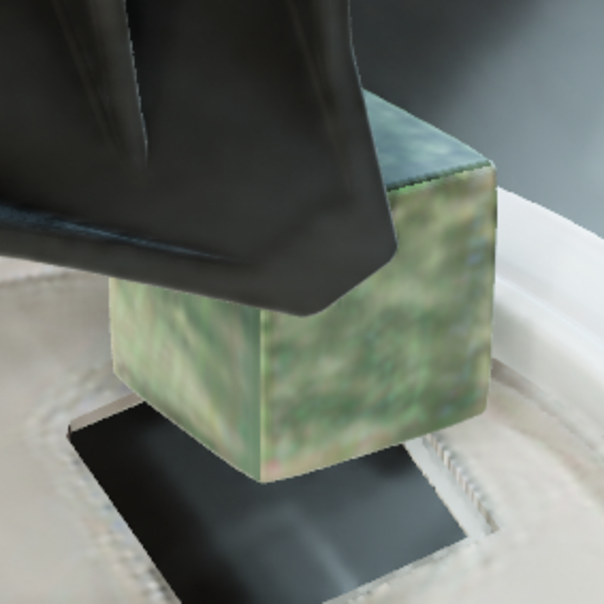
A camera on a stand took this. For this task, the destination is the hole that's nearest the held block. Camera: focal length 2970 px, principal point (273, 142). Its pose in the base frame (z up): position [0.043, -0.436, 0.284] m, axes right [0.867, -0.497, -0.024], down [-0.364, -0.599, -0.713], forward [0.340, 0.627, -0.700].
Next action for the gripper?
Tilt the held block's top 2° left and 22° closer to the camera, pivoting on its lower end. Turn it 4° clockwise, as seen from its top. Move the held block 2.4 mm left and 2.8 mm closer to the camera. Then push it straight in.
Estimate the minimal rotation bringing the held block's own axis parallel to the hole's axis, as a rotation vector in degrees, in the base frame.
[18, -12, 0]
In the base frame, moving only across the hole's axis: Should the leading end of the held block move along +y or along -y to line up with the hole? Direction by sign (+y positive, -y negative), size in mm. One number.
-1.3
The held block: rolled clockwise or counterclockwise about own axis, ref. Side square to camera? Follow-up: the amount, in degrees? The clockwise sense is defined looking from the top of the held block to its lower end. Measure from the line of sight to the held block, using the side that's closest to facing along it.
counterclockwise, 34°
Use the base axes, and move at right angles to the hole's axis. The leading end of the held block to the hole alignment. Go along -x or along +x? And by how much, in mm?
-x, 3.4 mm
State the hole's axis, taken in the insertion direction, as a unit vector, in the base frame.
[0.00, 0.00, -1.00]
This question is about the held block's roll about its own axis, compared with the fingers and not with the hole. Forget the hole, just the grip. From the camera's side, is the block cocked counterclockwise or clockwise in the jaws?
clockwise
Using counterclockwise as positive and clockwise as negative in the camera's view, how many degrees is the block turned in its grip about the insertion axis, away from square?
-2°
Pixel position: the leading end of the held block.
(298, 398)
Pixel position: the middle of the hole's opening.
(278, 474)
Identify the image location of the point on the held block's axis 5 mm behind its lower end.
(298, 356)
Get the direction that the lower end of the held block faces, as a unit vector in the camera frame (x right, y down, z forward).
[-0.01, 0.92, 0.38]
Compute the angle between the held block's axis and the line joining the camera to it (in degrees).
63°
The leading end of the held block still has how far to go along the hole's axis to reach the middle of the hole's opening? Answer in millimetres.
9.2 mm
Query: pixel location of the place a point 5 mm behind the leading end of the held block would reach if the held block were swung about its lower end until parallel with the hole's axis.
(297, 367)
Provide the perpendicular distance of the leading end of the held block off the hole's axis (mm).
3.6 mm
